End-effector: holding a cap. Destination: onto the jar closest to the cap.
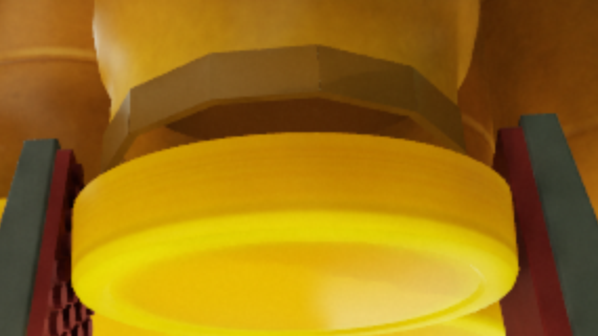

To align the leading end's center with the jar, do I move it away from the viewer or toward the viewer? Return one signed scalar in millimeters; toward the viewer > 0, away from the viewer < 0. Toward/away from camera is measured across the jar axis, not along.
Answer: -4

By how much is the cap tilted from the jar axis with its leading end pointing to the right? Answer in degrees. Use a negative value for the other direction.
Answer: 0

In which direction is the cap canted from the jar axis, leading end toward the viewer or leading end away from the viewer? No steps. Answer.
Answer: Toward

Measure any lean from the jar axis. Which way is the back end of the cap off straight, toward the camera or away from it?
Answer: Away from the camera, by 6°.

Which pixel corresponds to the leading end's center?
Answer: [290, 218]

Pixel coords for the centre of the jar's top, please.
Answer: [283, 186]

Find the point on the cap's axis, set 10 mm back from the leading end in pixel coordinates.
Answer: [292, 290]

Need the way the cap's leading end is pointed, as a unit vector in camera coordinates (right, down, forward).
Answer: [-0.01, -0.91, 0.42]

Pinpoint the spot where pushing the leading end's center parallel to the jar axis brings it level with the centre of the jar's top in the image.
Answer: [288, 173]

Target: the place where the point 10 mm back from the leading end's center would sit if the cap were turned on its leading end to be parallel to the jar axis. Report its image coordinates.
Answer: [292, 288]
